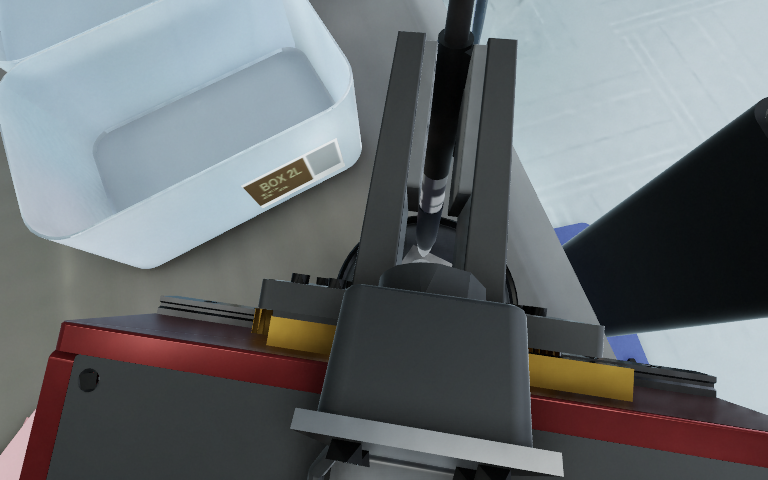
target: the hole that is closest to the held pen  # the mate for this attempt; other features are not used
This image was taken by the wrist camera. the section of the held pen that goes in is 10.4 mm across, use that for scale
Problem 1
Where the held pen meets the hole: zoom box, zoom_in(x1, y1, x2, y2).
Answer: zoom_in(360, 190, 470, 300)
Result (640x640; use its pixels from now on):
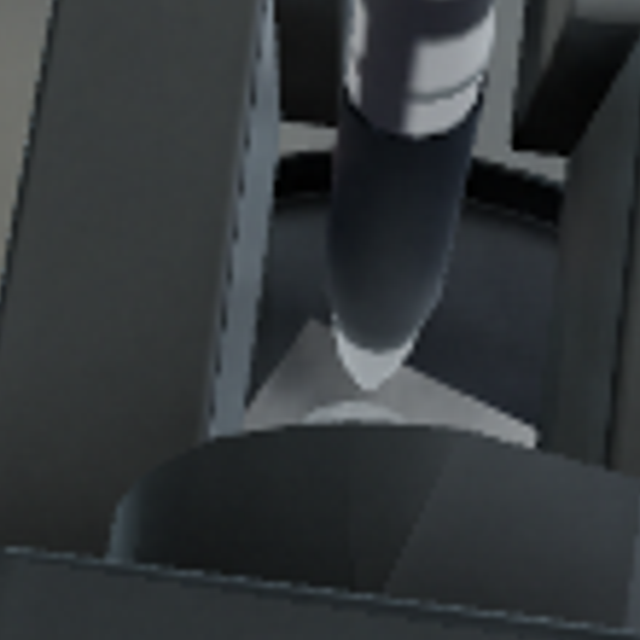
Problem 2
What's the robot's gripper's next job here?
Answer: Tilt the held pen's tail end 7° away from the viewer, pivoting on its leading end. Shift the held pen 0.0060 m toward the viewer. Then slide it straight in.
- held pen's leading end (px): (368, 377)
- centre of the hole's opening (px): (357, 471)
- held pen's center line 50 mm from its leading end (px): (410, 95)
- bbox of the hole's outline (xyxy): [276, 402, 438, 543]
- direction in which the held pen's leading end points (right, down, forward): [0.03, 0.46, 0.89]
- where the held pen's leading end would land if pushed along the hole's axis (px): (362, 419)
